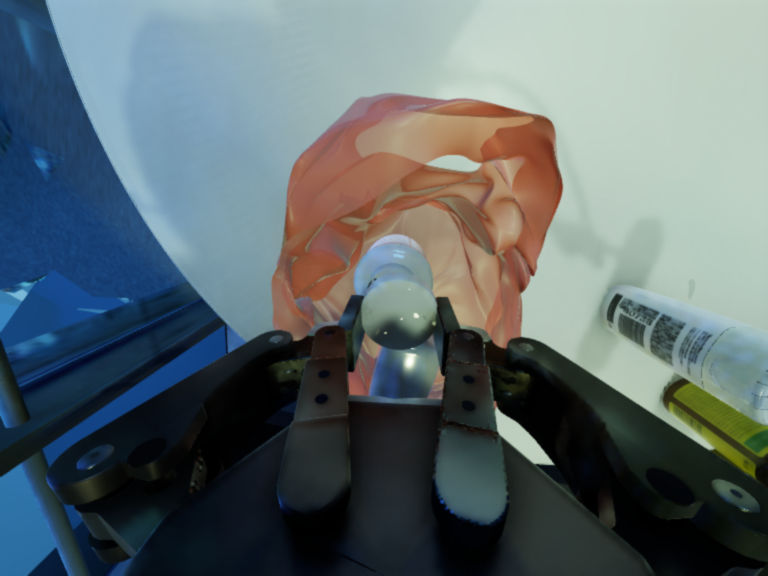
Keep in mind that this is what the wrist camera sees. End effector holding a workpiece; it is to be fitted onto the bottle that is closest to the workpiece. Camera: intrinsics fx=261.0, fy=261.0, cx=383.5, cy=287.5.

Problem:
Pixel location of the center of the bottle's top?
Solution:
(391, 294)

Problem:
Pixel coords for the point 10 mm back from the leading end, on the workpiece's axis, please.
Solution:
(398, 315)

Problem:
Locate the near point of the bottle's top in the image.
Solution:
(393, 269)

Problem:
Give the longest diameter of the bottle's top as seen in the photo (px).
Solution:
51 px

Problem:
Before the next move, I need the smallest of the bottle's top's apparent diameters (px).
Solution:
48 px

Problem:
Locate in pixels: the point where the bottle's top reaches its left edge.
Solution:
(366, 292)

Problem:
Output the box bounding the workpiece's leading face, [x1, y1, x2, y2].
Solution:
[362, 272, 436, 339]

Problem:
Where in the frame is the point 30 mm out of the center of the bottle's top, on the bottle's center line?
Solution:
(389, 314)

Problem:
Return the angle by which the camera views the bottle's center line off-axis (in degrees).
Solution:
19.0°

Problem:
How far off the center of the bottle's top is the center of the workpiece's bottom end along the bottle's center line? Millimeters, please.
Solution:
20.3 mm

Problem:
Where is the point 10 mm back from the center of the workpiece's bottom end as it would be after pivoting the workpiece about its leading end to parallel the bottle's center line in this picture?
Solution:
(398, 314)

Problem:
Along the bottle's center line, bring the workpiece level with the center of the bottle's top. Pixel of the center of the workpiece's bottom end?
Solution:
(399, 295)

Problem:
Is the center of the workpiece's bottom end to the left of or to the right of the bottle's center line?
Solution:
right

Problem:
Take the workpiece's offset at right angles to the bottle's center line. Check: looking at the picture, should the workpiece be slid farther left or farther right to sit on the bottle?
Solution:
Farther left

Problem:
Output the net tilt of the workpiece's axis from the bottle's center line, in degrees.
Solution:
3.2°
